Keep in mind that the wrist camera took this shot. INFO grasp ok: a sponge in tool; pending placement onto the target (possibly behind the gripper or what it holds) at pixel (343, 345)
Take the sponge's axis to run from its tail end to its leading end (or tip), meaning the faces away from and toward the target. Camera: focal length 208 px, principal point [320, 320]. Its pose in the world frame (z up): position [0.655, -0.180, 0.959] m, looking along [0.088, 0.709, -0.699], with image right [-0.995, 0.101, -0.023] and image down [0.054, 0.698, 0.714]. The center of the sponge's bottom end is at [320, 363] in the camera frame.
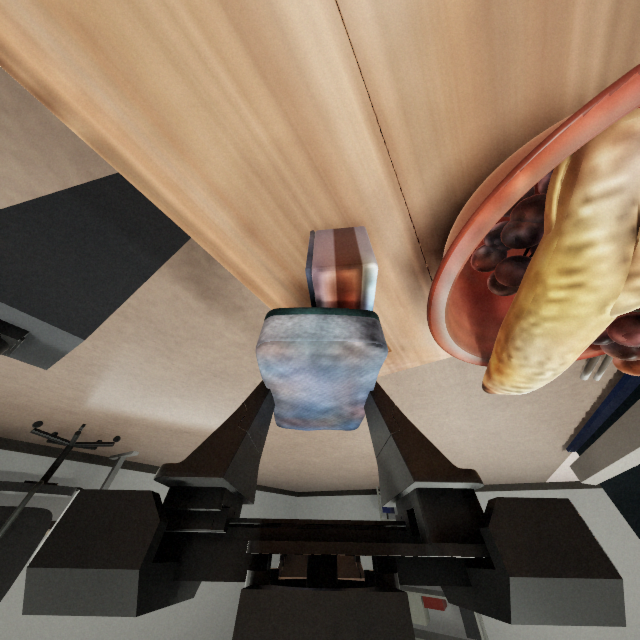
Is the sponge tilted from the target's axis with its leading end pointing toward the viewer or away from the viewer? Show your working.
Leading end at [320, 363]
20 mm back along its center line: [319, 389]
If it were straight, that would be at [319, 389]
The difference has a component of 0.8 px toward the viewer
At about 0.7 px/mm, that's 0.8 / 0.7 = 1.1 mm
Its tail end leans asin(1.1 / 20) = 3° that way, so its leading end points away from the viewer
=> away
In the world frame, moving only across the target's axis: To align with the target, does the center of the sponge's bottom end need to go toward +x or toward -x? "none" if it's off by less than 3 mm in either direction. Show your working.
Move to the right ≈ 17.9 mm, along [-1.00, 0.05, 0.00]
Move away from the viewer ≈ -2.4 mm, along [0.05, 1.00, 0.00]
x: 17.9 × -1.0 + -2.4 × 0.05 = -18.0 mm
=> -x
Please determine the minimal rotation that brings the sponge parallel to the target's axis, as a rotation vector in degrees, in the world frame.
[-3, 1, 0]
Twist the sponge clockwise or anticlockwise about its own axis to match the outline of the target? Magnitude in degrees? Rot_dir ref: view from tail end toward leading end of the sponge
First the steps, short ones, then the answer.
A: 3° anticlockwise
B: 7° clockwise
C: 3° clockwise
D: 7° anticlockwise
Across its leading end, its midline runs from [274, 362] to [365, 364]
Matched to the target, that would run from [275, 366] to [366, 361]
So it's rolled about 7° clockwise
=> D
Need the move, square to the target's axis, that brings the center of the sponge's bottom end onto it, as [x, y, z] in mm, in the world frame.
[-18.0, -1.5, 0.0]
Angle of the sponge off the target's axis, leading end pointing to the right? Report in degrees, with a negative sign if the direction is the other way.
-1
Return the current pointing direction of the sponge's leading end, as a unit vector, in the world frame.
[0.01, 0.06, -1.00]
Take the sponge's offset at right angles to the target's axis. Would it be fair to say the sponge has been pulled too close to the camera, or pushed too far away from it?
pushed
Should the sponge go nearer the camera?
Yes
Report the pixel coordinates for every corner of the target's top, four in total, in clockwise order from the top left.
[304, 269], [379, 264], [365, 386], [325, 387]
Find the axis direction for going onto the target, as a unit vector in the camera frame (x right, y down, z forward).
[0.02, -0.71, 0.70]
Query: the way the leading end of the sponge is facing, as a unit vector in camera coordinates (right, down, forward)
[0.01, -0.67, 0.74]
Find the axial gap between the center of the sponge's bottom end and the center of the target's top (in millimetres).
14.6 mm
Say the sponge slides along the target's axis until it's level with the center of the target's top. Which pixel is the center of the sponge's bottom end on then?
[320, 347]
